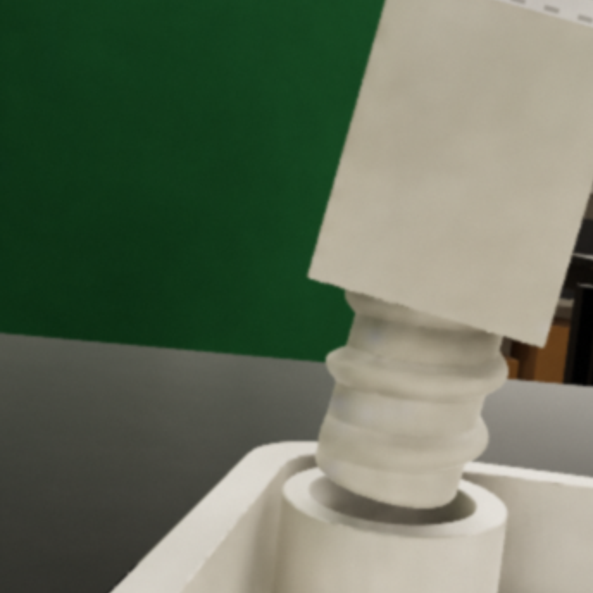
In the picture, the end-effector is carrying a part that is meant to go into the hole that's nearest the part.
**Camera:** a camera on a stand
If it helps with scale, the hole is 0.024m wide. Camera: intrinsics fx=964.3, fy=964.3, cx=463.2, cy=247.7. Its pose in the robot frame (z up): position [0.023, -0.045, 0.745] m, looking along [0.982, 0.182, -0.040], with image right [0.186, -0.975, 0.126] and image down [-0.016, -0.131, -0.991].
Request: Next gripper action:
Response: Tilt the part's tail end 9° to the left, pivoting on its lower end. Shift the part 1.6 mm to the right and 7.5 mm away from the viewer. Then guide it straight in.

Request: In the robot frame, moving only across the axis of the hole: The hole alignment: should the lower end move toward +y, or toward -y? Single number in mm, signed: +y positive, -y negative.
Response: 0.2

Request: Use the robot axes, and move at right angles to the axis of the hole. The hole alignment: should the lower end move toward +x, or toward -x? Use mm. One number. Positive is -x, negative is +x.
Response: -7.6

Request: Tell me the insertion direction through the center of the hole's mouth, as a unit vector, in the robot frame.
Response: [0.00, 0.00, -1.00]
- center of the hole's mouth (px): (393, 495)
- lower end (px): (384, 480)
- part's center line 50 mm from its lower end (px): (486, 129)
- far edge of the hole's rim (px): (395, 472)
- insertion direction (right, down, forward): [-0.13, 0.99, 0.04]
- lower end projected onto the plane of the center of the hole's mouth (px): (380, 510)
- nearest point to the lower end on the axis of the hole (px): (396, 466)
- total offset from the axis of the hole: 7.6 mm
